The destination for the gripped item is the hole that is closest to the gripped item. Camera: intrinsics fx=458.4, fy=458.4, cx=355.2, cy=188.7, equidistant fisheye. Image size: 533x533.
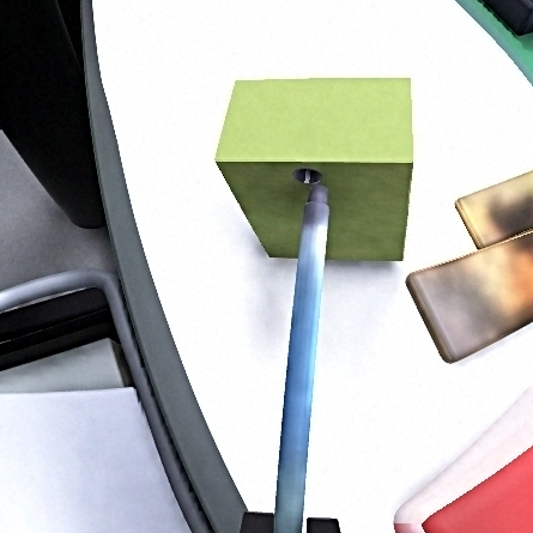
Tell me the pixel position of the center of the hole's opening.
(307, 176)
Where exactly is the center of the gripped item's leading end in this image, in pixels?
(318, 188)
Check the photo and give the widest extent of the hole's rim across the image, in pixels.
27
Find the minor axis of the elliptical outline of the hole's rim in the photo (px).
14
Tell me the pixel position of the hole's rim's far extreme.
(306, 183)
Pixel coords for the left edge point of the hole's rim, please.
(293, 174)
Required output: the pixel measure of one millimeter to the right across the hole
3.1
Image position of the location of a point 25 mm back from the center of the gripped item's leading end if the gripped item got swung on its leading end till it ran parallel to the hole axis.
(312, 260)
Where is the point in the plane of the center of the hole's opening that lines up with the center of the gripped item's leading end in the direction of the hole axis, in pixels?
(319, 180)
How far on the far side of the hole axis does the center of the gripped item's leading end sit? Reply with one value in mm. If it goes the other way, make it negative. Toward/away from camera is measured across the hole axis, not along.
1.7
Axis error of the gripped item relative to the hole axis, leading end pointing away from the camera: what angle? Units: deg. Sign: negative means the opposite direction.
-4
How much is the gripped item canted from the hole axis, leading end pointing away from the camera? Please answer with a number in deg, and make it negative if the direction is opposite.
-4
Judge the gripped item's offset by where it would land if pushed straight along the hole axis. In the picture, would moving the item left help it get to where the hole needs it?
Yes
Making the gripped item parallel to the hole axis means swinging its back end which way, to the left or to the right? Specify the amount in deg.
1 degree right
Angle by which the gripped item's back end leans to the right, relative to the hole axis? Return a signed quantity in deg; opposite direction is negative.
-1
